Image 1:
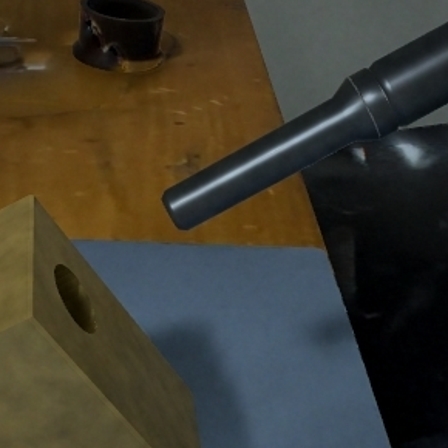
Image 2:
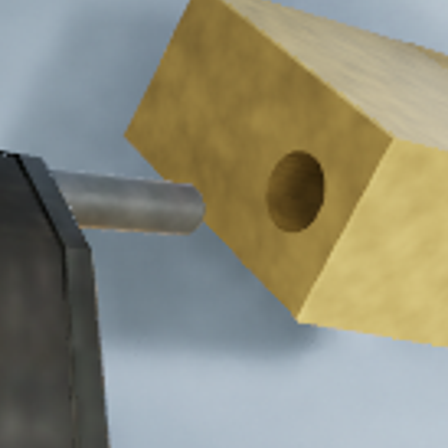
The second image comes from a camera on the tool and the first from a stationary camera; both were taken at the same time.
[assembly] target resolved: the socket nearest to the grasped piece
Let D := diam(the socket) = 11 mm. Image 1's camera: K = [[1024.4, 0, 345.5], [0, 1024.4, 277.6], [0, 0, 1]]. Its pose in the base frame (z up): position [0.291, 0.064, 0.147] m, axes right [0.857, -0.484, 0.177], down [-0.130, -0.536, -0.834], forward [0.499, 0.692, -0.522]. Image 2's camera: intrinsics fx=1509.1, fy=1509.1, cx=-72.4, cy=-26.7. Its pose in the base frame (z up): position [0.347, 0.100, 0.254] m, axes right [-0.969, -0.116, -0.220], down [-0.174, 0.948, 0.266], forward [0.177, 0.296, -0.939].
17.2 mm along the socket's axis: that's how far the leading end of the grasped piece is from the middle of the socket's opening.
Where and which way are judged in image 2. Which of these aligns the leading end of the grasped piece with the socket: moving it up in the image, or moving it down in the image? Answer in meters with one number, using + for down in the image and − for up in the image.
-0.0051
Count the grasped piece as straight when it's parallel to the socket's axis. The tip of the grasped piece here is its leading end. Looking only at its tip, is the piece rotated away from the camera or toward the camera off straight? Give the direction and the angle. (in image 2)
Toward the camera, 4.0°
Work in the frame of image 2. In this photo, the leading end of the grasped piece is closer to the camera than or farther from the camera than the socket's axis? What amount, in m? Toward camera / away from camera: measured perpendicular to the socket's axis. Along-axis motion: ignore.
0.0010 m closer
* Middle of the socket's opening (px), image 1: x=75, y=298
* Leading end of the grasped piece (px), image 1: x=170, y=214
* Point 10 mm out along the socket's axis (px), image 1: x=138, y=268
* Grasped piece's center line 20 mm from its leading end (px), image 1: x=294, y=146
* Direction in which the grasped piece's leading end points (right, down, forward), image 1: [-0.88, 0.48, -0.02]
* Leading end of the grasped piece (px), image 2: x=192, y=210
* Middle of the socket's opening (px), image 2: x=295, y=191
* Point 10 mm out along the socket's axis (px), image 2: x=238, y=178
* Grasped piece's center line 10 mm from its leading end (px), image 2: x=126, y=203
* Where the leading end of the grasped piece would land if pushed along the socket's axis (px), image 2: x=293, y=231
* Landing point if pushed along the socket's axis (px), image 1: x=63, y=266
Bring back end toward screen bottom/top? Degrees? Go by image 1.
Toward screen bottom, 2.5°
